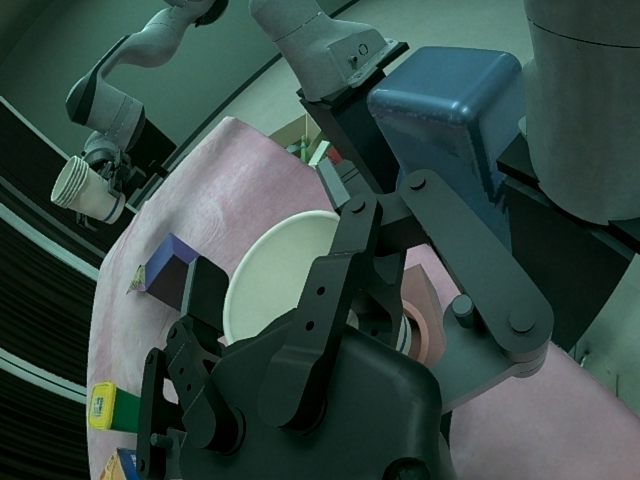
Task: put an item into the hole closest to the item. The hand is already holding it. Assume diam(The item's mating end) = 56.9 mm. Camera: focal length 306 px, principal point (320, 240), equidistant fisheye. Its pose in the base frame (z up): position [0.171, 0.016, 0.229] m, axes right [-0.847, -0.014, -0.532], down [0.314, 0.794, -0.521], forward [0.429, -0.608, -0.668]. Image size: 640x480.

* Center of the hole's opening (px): (378, 344)
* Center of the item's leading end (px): (371, 341)
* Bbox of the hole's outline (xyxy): [338, 302, 421, 388]
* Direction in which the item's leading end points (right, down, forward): [0.55, 0.52, 0.65]
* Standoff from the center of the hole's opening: 14.6 mm
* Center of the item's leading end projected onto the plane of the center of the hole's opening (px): (380, 346)
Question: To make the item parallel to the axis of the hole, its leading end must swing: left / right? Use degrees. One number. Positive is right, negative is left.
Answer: -1
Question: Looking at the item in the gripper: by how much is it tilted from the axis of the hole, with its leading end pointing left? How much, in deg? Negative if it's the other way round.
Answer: -1
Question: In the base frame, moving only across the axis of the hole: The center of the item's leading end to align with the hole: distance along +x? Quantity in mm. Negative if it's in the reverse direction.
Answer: +1.3
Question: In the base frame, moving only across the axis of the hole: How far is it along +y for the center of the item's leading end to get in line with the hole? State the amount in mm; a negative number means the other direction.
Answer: -2.2
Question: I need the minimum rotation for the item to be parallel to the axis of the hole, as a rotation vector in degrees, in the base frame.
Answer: [-1, -1, 0]
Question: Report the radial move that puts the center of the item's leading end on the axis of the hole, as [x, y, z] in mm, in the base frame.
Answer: [1.3, -2.2, 0.0]
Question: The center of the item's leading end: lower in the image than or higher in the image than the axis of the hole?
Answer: Lower
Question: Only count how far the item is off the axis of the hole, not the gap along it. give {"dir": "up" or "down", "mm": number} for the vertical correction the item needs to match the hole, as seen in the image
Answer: {"dir": "up", "mm": 2.2}
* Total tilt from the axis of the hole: 2°
